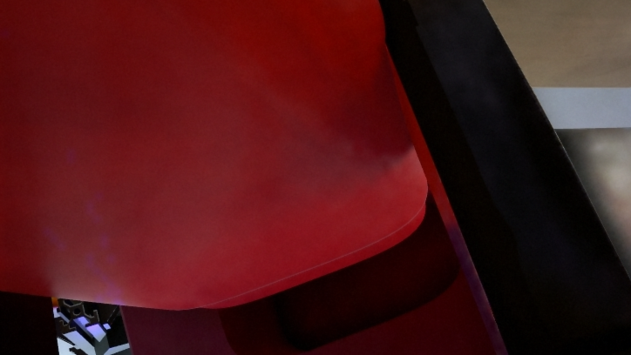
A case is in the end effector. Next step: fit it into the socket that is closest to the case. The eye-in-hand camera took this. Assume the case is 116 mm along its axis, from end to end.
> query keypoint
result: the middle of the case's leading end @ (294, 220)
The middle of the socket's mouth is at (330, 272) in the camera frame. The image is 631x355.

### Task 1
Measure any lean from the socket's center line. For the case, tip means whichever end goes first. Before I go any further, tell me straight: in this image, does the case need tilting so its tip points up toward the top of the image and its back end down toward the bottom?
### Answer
Yes

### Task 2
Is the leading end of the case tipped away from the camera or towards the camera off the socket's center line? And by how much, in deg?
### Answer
away, 6.4°

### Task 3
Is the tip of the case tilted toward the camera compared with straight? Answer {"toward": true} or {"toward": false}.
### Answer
{"toward": false}

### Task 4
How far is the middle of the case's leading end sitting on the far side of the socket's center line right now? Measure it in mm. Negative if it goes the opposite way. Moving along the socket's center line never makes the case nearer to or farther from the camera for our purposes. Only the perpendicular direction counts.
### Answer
4.6

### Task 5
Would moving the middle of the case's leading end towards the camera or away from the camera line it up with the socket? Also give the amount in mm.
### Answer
towards, 4.6 mm

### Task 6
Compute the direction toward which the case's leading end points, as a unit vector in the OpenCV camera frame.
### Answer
[0.16, 0.23, 0.96]

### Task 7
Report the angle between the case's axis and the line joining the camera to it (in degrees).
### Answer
15.5°

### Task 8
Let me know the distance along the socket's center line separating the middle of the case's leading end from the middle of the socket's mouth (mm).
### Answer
10.3 mm

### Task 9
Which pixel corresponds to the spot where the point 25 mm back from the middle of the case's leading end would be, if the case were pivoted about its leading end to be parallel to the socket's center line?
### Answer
(225, 197)

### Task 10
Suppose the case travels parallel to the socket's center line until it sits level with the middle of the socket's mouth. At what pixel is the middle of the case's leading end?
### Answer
(314, 227)

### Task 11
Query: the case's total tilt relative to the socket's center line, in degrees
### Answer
7.7°
